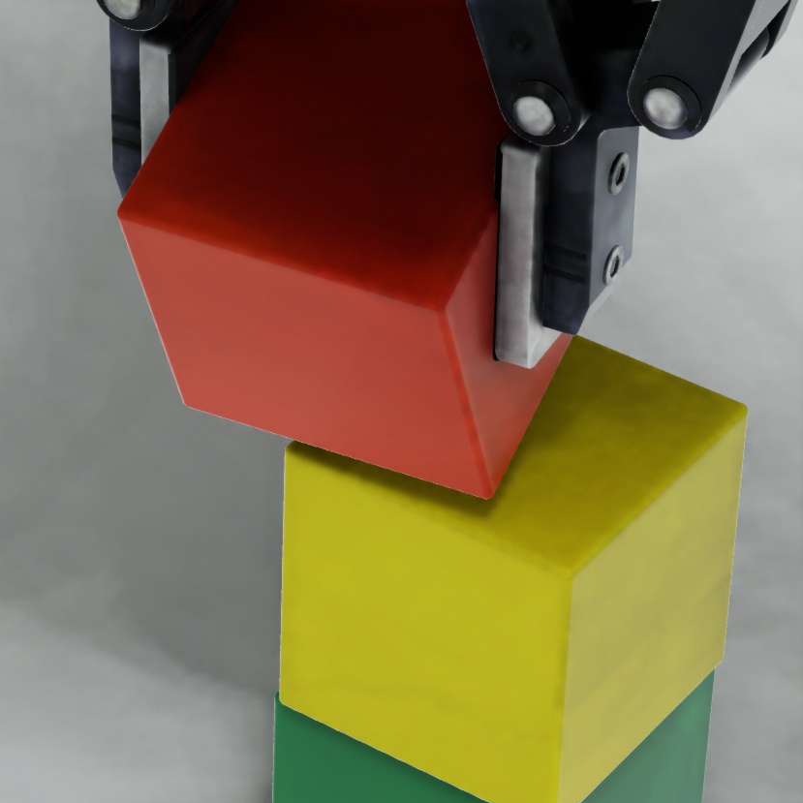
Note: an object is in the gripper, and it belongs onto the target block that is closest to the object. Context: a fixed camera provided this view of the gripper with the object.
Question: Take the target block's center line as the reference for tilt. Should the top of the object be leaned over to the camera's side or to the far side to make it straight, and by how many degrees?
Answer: To the far side, 21 degrees.
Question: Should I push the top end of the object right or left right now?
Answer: Right
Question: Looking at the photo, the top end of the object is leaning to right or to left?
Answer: left
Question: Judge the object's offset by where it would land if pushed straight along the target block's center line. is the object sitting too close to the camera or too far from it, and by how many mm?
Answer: too far from the camera, 4.7 mm
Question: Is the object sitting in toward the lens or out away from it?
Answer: out
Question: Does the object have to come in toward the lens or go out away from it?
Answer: in
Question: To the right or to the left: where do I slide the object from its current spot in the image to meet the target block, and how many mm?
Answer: To the right, 17.0 mm
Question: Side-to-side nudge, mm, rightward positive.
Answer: 17.0 mm
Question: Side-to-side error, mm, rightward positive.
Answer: -17.0 mm
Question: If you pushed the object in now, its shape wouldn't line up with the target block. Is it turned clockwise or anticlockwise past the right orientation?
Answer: It's turned anticlockwise past it.
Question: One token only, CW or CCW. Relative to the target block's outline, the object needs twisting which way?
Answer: CW
